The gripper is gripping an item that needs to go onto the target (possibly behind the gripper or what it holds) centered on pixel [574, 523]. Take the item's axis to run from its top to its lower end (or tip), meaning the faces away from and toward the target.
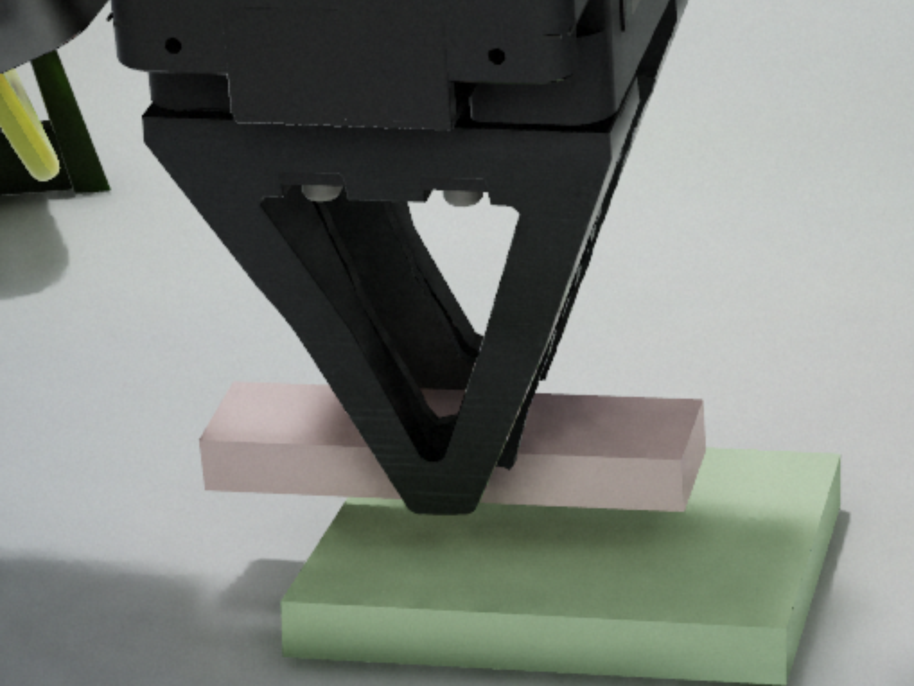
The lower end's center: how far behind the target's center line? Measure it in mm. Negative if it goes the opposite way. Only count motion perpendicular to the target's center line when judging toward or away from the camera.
-1
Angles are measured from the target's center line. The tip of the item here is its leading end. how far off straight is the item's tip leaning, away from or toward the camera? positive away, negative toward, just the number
+9°
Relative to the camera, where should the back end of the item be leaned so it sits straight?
Away from the camera
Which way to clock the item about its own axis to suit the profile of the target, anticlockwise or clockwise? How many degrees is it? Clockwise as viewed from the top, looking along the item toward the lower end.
anticlockwise, 2 degrees
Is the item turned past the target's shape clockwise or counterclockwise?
clockwise
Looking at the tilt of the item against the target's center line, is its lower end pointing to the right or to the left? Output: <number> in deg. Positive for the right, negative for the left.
3
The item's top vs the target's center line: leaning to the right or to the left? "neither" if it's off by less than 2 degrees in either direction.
left
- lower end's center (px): (455, 470)
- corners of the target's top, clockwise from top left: (386, 431), (843, 453), (789, 629), (277, 601)
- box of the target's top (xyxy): [277, 431, 843, 629]
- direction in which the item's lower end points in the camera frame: [0.06, 0.90, 0.43]
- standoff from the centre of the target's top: 9 mm
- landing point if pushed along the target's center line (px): (456, 527)
